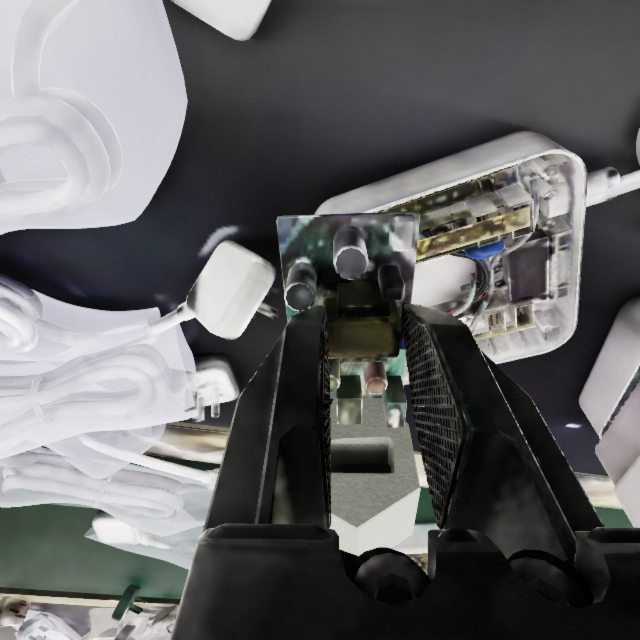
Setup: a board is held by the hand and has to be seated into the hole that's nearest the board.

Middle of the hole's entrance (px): (352, 455)
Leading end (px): (349, 411)
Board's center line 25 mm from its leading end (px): (349, 349)
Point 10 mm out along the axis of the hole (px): (352, 443)
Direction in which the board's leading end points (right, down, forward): [0.04, 0.84, 0.55]
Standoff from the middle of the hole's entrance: 63.9 mm
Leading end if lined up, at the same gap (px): (348, 360)
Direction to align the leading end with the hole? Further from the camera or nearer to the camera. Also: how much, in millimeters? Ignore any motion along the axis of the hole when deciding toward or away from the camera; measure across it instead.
22.4 mm further
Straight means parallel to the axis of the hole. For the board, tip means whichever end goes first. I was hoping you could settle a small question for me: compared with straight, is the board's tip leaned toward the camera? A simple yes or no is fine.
Yes
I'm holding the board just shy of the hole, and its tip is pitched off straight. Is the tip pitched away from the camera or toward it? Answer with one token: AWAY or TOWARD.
TOWARD
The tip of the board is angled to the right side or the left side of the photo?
It is angled to the left side.
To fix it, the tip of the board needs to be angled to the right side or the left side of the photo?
It needs to be angled to the right side.
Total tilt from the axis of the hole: 7°
